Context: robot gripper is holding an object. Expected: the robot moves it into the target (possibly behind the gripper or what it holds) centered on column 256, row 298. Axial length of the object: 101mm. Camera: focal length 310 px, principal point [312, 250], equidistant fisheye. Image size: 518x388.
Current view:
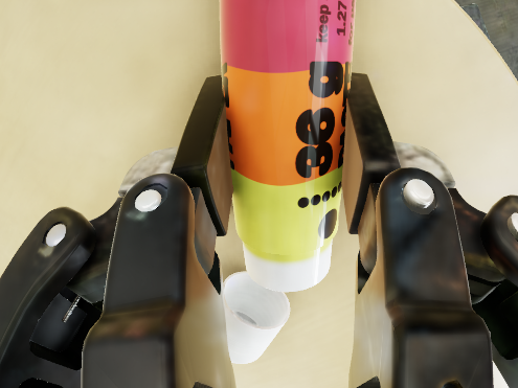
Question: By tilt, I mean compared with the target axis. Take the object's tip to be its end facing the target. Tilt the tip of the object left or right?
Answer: Left
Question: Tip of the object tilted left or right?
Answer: Right
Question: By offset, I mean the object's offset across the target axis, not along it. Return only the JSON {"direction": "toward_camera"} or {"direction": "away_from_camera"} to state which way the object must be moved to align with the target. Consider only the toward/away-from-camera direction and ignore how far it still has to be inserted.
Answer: {"direction": "away_from_camera"}
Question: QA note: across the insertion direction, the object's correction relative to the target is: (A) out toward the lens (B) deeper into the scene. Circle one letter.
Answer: B
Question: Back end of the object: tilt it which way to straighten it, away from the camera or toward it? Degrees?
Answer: Away from the camera, 10.0°
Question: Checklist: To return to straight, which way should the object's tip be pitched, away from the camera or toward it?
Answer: The tip should be pitched 10.0° toward the camera.
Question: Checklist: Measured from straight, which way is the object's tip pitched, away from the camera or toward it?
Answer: The tip is pitched 10.0° away from the camera.
